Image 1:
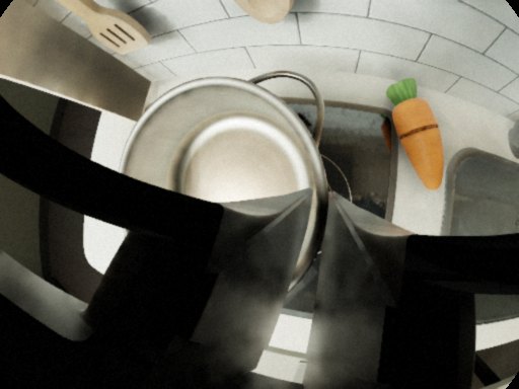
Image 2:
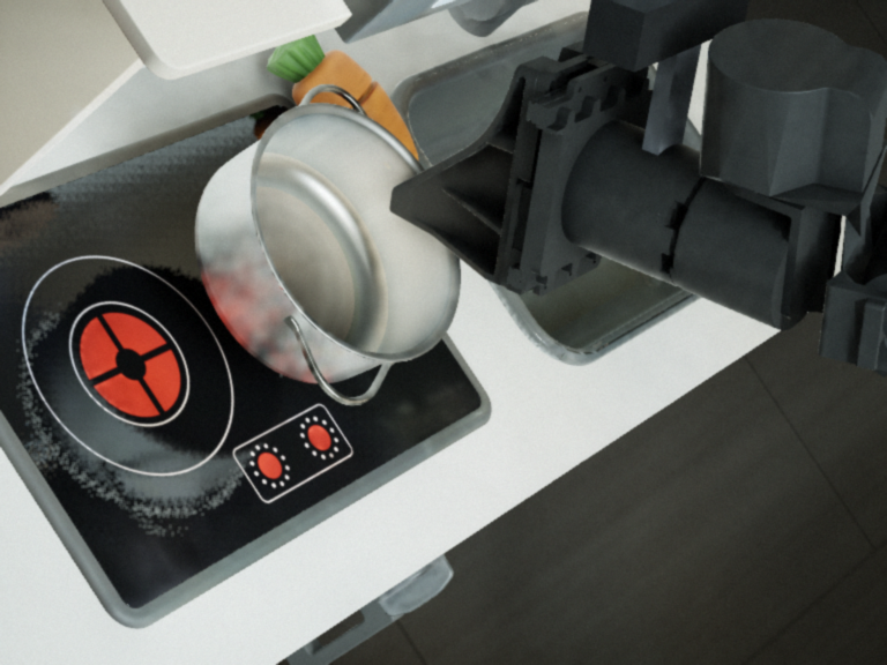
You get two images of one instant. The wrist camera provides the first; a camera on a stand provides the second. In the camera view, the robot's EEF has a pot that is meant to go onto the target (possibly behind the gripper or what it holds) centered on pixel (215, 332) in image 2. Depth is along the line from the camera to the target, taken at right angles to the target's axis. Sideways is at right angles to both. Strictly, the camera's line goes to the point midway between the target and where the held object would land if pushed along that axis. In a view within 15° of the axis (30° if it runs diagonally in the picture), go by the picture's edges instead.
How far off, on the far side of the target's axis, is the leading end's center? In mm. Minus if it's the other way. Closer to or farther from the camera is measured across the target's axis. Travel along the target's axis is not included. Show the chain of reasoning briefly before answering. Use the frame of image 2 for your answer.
Image 2: leading end at (283, 273), target at (215, 332)
Image 1: leading end at (235, 192), target at (232, 197)
Let g be the gap along the axis, d the offset away from image 2's camera, and s the offset downward in image 2
s ≈ -0.8 mm
In image 2 it looks 40.2 mm out along the axis: 0.72 g + 0.69 d = 40.2
In image 1 it looks -2.0 mm out along the axis: 0.38 g - 0.92 d - 0.12 s = -2.0
Solving: g = 38.4 mm, d = 18.2 mm
Final answer: 18.2
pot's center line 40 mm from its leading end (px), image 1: (205, 199)
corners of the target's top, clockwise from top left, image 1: (147, 108), (391, 115), (360, 319), (126, 254)
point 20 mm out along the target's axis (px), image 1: (222, 196)
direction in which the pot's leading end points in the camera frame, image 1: [0.29, -0.09, 0.95]
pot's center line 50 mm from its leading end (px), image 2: (356, 232)
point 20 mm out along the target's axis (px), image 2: (240, 311)
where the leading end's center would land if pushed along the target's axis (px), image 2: (235, 313)
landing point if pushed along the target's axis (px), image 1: (251, 195)
